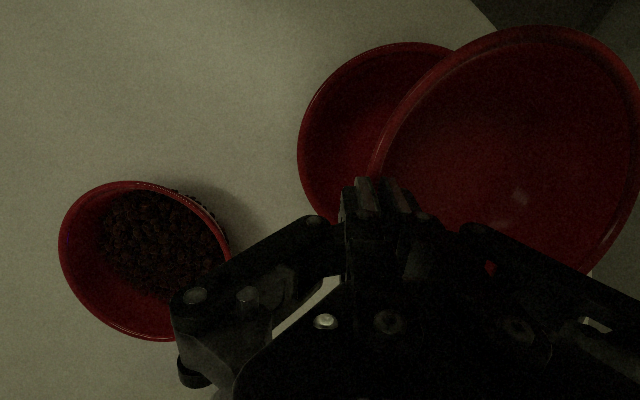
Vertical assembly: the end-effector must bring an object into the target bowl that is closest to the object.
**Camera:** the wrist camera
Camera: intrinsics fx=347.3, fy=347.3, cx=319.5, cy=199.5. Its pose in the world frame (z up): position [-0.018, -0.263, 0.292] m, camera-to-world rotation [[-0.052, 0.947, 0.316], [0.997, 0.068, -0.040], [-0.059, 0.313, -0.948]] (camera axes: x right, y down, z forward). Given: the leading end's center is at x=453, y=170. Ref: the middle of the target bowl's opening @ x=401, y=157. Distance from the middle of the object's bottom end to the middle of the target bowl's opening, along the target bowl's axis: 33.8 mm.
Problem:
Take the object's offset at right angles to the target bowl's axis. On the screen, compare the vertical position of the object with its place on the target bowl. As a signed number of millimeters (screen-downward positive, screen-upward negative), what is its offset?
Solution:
+2.1 mm
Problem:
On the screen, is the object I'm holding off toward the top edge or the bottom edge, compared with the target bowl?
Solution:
bottom
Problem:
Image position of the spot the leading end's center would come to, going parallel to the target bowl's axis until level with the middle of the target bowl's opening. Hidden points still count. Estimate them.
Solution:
x=440, y=160
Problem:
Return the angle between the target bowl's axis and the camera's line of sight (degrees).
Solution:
14.8 degrees
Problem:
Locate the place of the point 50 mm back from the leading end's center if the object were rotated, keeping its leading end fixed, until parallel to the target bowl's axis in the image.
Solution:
x=481, y=192
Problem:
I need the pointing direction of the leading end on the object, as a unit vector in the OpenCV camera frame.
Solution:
[-0.19, -0.32, 0.93]
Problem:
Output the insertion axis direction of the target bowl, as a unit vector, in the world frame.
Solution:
[0.00, 0.00, -1.00]
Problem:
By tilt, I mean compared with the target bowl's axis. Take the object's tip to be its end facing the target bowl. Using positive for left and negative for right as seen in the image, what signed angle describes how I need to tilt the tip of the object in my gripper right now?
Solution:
-14.0°
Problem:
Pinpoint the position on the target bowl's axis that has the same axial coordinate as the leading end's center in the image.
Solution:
x=409, y=167
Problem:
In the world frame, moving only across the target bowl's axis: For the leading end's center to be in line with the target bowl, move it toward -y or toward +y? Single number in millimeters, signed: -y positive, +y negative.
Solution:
29.4
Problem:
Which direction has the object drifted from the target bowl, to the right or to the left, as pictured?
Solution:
It has drifted to the right.
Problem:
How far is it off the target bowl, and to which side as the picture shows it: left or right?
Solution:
29.3 mm to the right
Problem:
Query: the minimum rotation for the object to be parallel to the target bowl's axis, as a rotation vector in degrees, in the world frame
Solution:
[14, 0, 0]
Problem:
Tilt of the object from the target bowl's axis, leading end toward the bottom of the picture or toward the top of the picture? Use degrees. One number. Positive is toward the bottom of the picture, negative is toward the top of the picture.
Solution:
-0.8
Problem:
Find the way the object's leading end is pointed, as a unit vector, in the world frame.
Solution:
[0.00, -0.24, -0.97]
